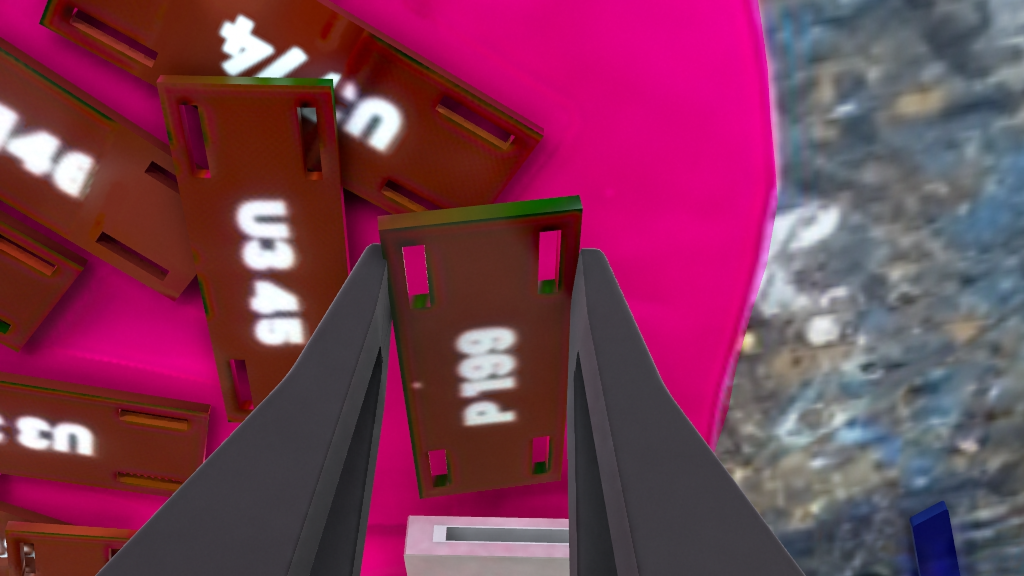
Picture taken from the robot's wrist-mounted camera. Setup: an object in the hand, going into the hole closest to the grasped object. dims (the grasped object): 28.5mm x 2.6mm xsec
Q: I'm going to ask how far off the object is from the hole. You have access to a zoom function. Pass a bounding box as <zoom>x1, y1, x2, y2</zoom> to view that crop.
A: <zoom>230, 76, 730, 576</zoom>
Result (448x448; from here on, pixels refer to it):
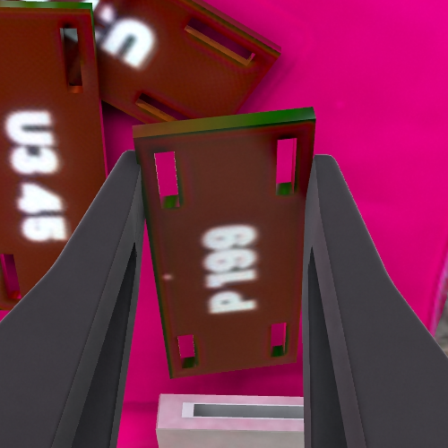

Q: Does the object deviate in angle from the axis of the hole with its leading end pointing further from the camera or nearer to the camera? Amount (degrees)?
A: 4 deg further

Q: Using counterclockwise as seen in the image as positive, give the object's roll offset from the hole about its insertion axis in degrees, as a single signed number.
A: 10

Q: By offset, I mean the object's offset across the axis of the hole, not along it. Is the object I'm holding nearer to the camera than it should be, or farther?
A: It's farther than it should be.

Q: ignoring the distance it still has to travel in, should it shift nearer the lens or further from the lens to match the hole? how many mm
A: nearer the lens, 1.7 mm

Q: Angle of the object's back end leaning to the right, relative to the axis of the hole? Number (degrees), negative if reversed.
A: 0

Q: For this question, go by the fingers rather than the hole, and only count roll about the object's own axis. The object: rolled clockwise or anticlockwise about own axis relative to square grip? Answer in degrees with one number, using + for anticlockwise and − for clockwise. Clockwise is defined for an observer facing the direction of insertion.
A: 10

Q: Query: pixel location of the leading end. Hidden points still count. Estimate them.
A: (232,365)

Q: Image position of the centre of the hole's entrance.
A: (254,411)

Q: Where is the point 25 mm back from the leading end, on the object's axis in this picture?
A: (230,307)

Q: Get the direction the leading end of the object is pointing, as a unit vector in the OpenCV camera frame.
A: [0.00, 0.62, 0.78]

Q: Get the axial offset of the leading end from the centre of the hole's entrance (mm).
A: 18.0

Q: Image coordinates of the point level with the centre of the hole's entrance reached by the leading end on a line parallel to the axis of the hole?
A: (234,405)

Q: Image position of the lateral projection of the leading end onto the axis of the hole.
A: (254,371)

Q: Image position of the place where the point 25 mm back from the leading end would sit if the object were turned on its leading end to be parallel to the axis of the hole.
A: (230,300)
